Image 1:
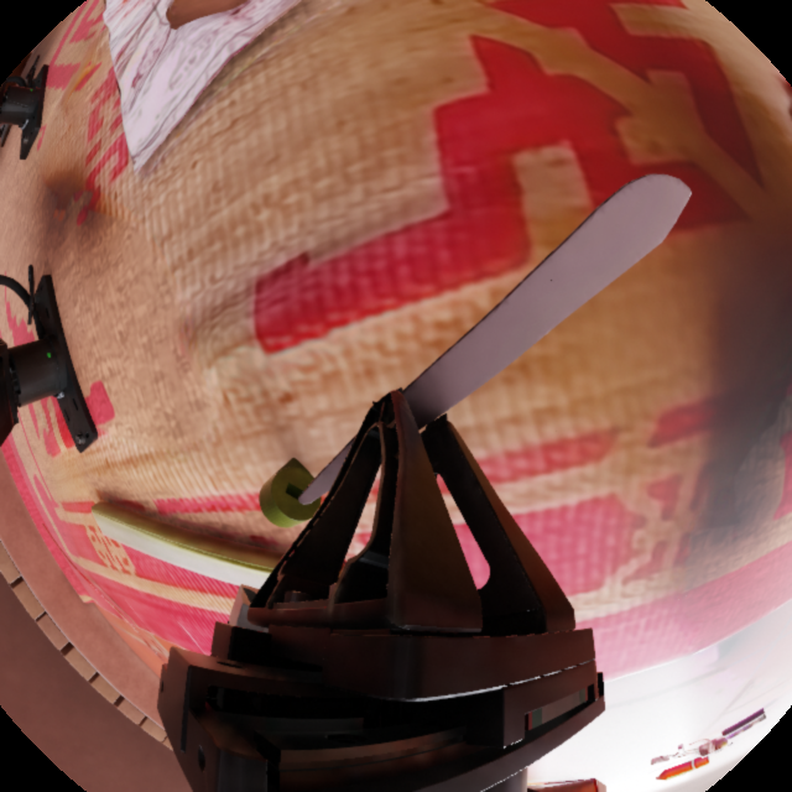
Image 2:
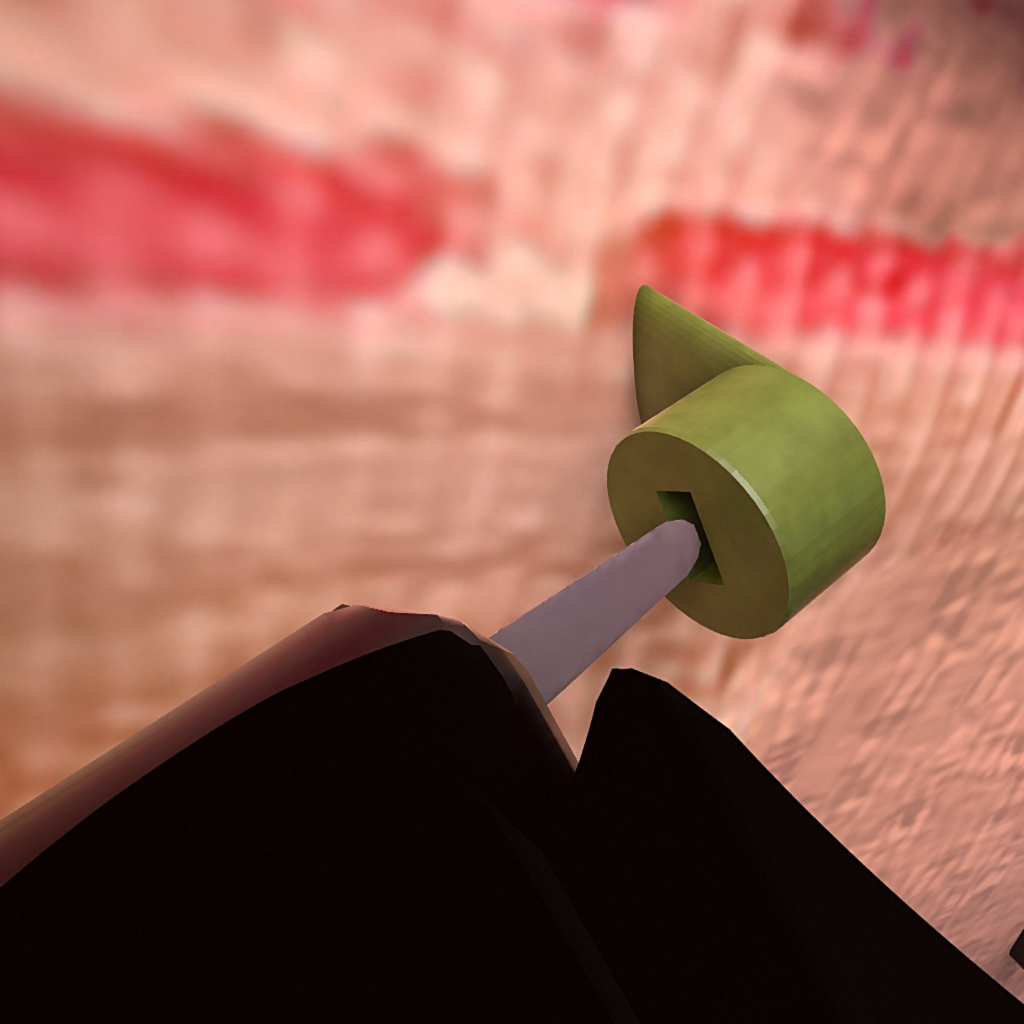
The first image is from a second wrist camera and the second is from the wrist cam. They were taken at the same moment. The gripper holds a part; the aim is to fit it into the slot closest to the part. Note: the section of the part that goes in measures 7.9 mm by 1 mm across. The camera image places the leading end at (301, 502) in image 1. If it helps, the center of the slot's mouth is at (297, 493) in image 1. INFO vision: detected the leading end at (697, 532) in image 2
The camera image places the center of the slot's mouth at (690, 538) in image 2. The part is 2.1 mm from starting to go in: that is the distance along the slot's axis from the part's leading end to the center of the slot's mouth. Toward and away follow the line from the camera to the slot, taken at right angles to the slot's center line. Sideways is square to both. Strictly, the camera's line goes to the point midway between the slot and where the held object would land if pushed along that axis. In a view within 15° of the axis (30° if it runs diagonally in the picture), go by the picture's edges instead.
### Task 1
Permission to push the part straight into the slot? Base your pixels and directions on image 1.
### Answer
No. Tilt the part's rear end 5° toward the bottom of the picture and 3° to the near side, pivoting on its leading end. Twist it 6° clockwise, as seen from its rear end. Shift the part 0.48 cm toward the top of the picture and 0.23 cm to the far side. Then slide it straight in.
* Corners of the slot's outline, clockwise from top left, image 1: (288, 482), (309, 494), (306, 504), (284, 492)
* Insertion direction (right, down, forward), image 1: [-0.67, 0.48, 0.57]
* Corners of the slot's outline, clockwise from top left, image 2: (655, 488), (690, 491), (725, 588), (690, 580)
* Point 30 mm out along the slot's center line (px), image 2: (491, 684)
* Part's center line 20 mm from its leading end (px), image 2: (558, 634)
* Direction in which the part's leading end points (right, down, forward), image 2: [0.79, -0.52, 0.32]
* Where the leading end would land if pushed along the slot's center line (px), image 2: (710, 522)
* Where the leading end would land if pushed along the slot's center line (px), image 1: (299, 503)
